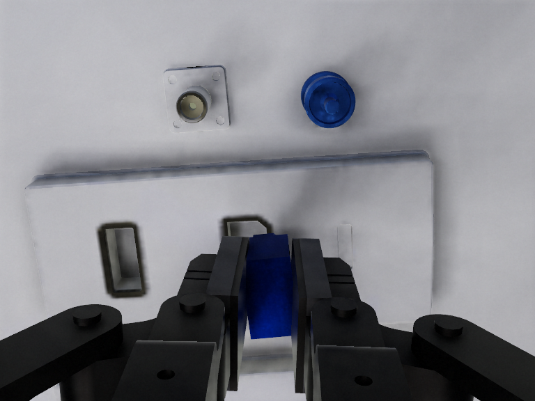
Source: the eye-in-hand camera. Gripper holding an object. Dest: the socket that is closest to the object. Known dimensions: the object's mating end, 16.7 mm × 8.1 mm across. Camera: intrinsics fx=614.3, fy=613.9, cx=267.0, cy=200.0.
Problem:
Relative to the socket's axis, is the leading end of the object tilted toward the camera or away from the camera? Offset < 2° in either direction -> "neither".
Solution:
neither
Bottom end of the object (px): (270, 261)
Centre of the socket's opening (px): (248, 253)
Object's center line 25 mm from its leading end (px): (270, 298)
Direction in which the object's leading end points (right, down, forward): [0.00, -0.27, 0.96]
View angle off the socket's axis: 22°
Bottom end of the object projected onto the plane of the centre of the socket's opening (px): (269, 252)
